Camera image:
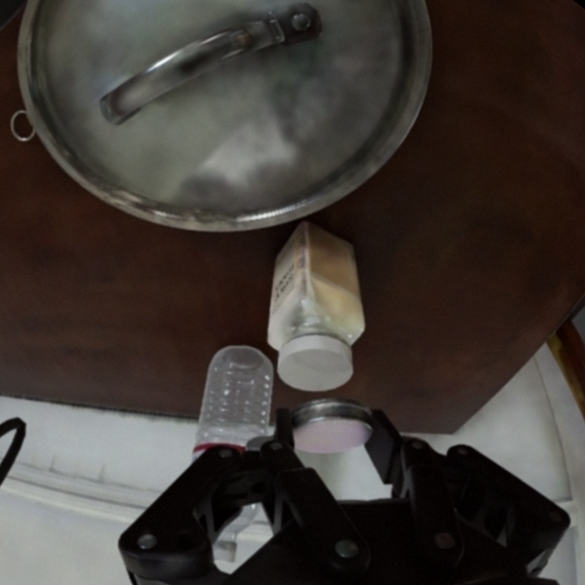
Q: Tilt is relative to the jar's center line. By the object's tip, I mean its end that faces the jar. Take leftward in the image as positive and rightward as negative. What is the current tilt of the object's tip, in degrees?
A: 3°
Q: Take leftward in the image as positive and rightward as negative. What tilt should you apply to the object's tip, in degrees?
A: -3°
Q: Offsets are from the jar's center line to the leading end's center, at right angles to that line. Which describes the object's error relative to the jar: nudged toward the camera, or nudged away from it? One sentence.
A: It's nudged away from the camera.
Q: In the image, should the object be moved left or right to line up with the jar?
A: Left
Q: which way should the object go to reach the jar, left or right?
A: left
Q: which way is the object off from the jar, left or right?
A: right
